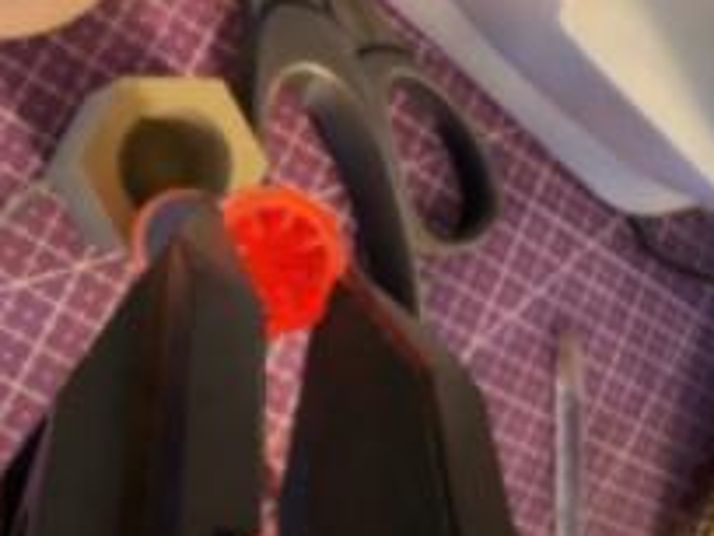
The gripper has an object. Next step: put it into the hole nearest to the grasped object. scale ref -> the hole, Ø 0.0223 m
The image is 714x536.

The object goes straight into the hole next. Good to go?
No. Tilt the object's back end 6° away from the viewer, pivoting on its leading end. Shift the object 13.9 mm toward the top of the picture. Then slide it straight in.
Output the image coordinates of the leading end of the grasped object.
[182, 241]
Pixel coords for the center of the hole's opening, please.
[176, 164]
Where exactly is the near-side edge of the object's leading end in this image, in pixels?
[130, 241]
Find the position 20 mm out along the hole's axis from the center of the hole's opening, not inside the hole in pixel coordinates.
[212, 160]
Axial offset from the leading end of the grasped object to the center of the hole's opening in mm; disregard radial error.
5.1 mm
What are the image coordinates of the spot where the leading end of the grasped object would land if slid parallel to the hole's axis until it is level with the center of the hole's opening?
[174, 240]
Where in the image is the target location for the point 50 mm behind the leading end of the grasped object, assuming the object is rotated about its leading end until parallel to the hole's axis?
[299, 256]
